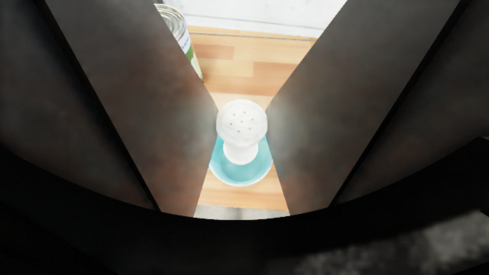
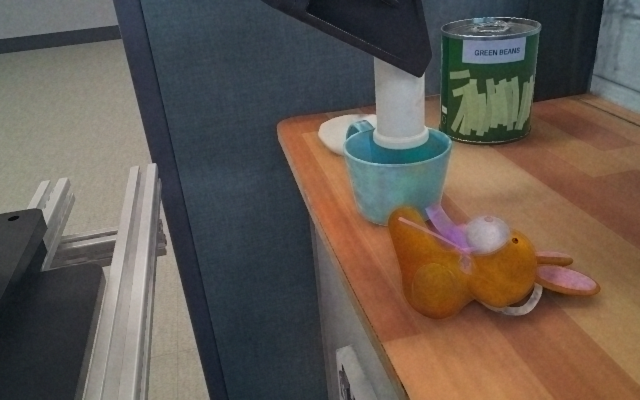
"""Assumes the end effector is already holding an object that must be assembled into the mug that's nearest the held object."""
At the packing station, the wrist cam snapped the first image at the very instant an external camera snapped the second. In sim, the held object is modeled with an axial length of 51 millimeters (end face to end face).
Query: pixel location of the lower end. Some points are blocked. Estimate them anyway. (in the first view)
(240, 148)
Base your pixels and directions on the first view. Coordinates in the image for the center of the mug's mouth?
(240, 151)
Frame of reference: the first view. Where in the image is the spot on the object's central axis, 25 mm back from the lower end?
(241, 137)
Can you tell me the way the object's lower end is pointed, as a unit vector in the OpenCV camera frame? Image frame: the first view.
[-0.03, 0.36, 0.93]
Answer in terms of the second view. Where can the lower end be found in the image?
(400, 139)
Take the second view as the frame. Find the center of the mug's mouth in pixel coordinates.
(396, 143)
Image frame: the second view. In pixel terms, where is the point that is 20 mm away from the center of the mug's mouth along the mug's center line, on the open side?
(396, 107)
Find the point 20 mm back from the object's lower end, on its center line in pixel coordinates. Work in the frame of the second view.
(400, 103)
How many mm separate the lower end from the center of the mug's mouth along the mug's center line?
2 mm
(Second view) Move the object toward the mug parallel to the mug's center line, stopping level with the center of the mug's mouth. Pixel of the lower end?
(400, 142)
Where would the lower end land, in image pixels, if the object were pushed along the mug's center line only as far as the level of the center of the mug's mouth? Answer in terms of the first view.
(240, 148)
